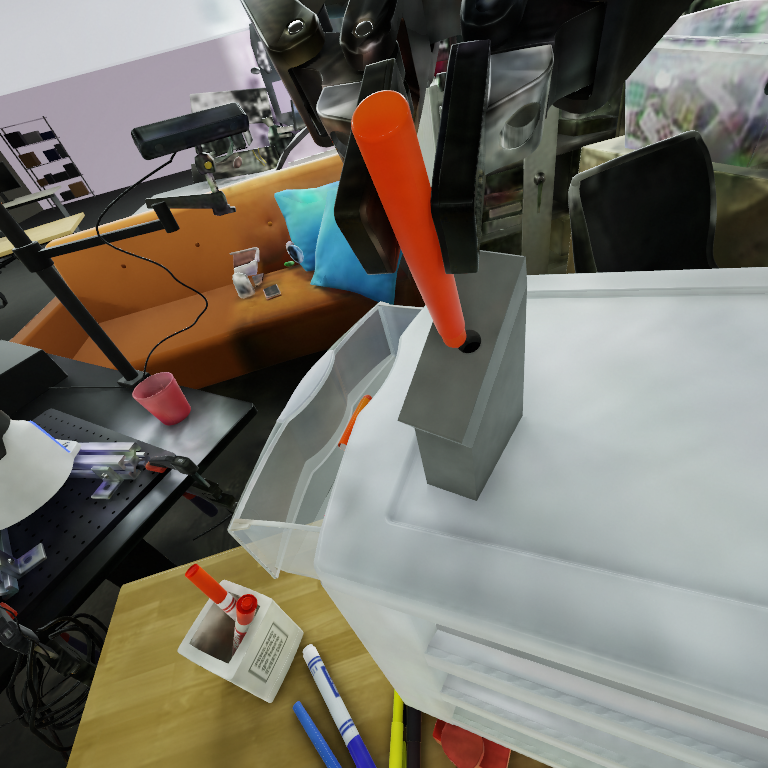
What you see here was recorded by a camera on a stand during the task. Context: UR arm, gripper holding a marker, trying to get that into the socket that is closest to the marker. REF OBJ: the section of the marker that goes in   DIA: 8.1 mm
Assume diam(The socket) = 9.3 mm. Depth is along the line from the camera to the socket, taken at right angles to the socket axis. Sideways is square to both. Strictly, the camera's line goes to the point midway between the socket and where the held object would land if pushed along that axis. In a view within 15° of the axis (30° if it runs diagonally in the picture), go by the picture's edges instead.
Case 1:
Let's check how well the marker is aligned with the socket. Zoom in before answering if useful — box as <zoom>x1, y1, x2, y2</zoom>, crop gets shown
<zoom>420, 300, 520, 400</zoom>
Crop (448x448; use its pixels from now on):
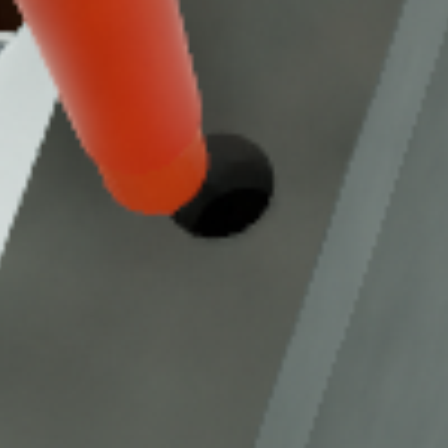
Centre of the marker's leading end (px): (168, 204)
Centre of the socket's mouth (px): (217, 185)
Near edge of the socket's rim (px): (243, 231)
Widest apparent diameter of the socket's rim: 114 px
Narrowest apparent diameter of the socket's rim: 102 px
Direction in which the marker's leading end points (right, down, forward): [0.29, 0.23, 0.93]
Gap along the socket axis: 1.2 mm
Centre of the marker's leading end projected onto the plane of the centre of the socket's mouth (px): (171, 209)
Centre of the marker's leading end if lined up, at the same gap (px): (214, 180)
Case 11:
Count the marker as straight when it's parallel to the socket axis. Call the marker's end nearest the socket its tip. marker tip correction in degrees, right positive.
4
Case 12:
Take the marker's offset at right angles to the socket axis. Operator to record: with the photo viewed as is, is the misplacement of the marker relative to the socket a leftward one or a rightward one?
Leftward
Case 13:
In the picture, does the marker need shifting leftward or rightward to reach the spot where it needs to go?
It needs shifting rightward.
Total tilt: 4 degrees
